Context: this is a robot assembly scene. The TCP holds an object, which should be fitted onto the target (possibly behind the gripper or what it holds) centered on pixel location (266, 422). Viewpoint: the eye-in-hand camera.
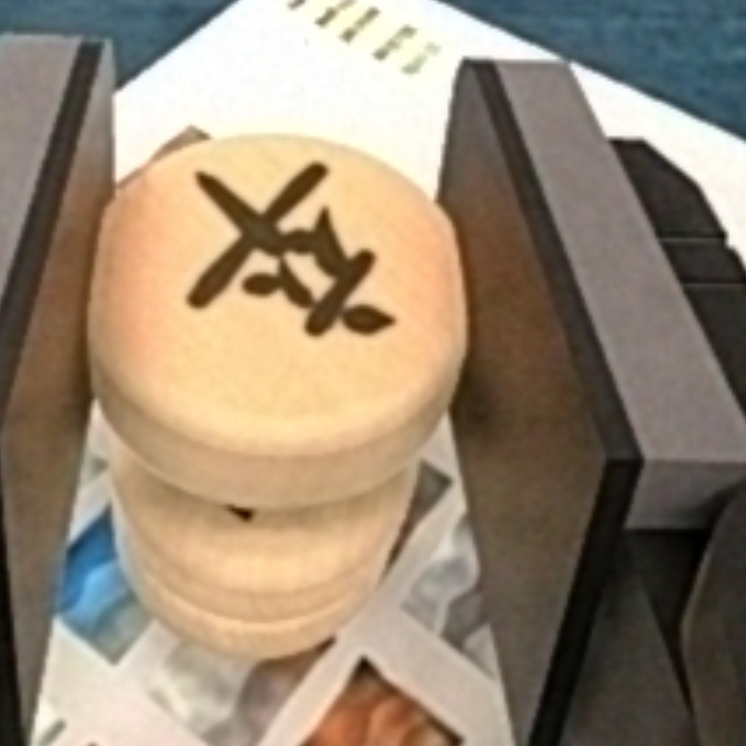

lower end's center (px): (272, 349)
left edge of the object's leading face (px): (91, 328)
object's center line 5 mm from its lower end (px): (276, 305)
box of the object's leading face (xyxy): [86, 211, 453, 520]
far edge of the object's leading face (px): (289, 212)
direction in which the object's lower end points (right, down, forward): [-0.08, 0.72, 0.69]
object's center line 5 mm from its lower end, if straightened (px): (277, 309)
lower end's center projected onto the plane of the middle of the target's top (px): (259, 454)

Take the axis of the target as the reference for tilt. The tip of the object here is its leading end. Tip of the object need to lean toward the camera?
No

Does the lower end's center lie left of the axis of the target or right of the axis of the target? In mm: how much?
0 mm

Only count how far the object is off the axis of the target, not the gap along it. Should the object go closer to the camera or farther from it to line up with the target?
Farther
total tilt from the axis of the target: 3.6°
